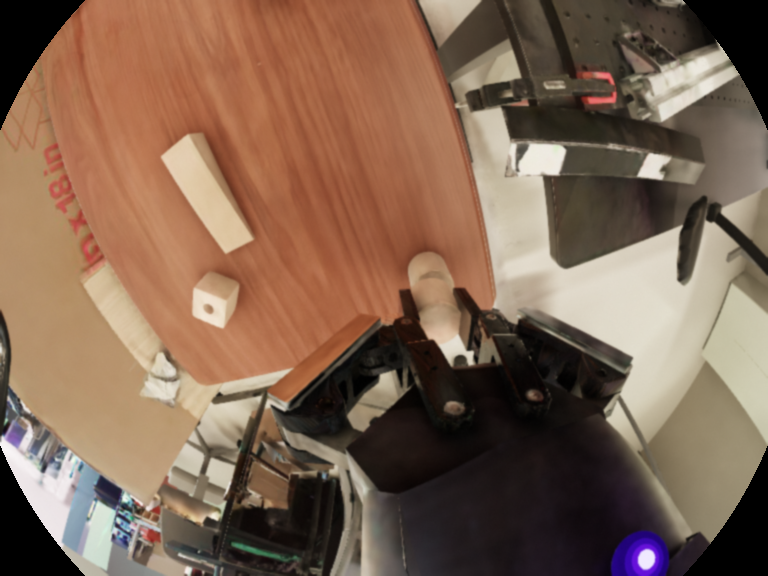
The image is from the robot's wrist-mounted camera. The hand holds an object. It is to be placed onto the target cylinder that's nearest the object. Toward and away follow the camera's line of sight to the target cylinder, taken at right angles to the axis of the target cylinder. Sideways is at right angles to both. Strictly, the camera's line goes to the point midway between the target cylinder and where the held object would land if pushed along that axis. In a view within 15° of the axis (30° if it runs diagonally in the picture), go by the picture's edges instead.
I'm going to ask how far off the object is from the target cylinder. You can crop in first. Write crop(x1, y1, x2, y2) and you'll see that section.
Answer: crop(370, 240, 480, 350)
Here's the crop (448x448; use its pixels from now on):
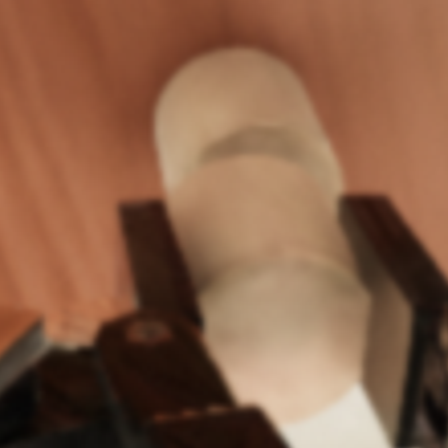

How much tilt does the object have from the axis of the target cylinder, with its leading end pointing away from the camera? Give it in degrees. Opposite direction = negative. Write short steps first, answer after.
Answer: If it were straight, the object would be seen about 35° from end-on
It's seen about 33° from end-on
Its rear end leans 35 - 33 = 2° nearer to the camera, so its leading end points further from the camera
Answer: 2

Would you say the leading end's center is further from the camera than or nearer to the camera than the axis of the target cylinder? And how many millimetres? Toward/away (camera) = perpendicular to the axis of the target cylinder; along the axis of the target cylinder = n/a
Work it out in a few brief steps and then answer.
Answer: Leading end at (242, 236), target cylinder at (258, 203)
Gap along the axis ≈ 10.0 mm
Pushed straight on, it lands at (232, 202)
Its miss has a component of 9.0 px nearer to the camera
Scale that way ≈ 5.16 px/mm
Offset = 9.0 / 5.16 = 1.7 mm
Answer: nearer, 1.7 mm
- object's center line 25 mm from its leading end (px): (273, 330)
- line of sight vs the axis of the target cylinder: 33°
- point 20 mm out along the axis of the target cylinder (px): (283, 273)
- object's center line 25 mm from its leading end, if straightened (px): (272, 334)
